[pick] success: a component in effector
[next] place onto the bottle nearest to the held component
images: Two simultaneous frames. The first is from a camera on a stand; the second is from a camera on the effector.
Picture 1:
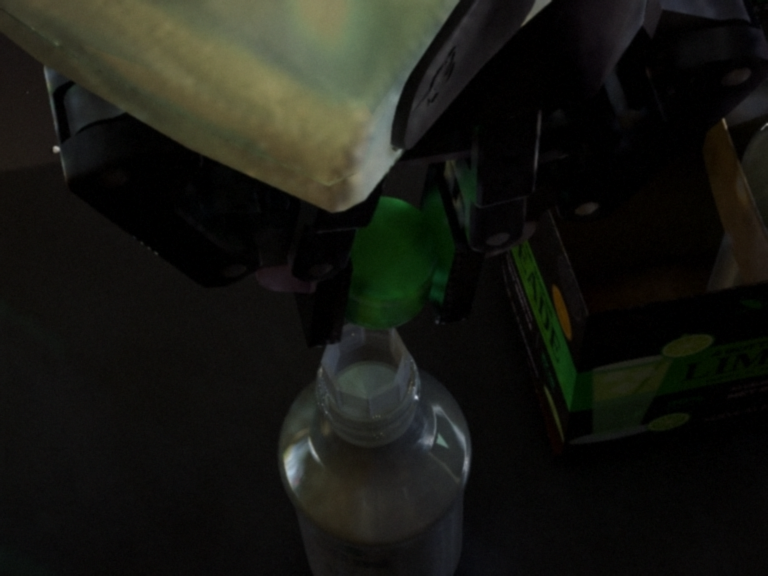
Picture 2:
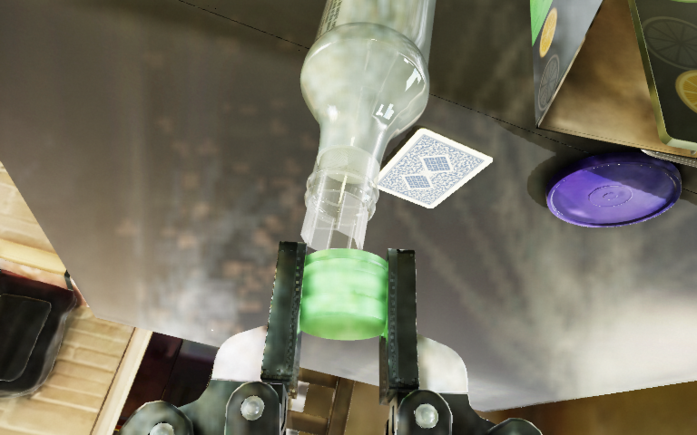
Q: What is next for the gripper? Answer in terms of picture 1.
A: Tilt the component's back end 7 deg left, pivoting on its leading end. Move the component 3.9 mm left and 13.5 mm to the near side. Then slide it straight on.
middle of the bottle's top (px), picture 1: (365,358)
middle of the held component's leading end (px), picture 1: (375,279)
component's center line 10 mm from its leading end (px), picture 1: (379,260)
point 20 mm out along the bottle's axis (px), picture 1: (361,325)
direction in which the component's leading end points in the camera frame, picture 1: [-0.10, 0.42, 0.90]
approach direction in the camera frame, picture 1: [0.03, 0.39, 0.92]
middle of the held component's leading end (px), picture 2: (344,267)
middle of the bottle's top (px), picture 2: (331,242)
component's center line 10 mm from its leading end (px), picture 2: (343,301)
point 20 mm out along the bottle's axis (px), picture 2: (319,300)
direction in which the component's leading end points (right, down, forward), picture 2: [0.04, -0.87, 0.50]
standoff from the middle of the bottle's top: 13.3 mm
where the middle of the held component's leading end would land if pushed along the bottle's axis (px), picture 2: (352,226)
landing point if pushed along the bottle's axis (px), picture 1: (377,302)
